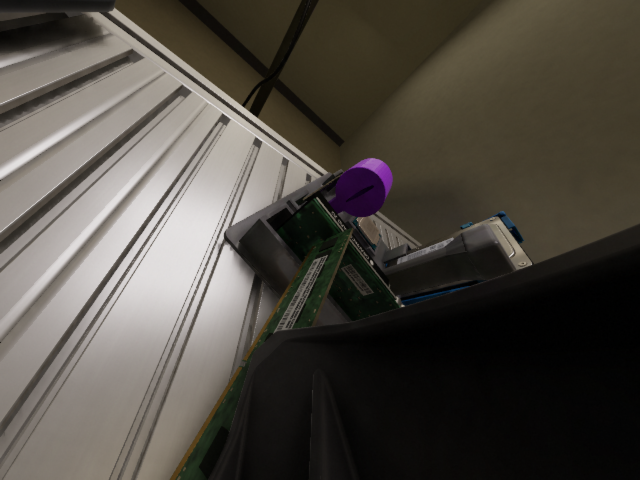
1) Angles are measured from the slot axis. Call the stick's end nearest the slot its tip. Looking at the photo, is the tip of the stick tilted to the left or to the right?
To the left.
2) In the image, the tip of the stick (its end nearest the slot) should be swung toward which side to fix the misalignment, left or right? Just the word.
right
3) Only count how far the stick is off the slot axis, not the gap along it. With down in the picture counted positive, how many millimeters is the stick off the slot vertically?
-2.8 mm
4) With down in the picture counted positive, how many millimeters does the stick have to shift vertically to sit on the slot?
2.8 mm
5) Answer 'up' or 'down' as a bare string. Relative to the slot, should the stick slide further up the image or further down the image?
down
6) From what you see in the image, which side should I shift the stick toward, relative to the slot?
The left
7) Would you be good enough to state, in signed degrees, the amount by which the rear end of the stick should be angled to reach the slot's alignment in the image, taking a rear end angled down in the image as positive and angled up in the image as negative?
-6°
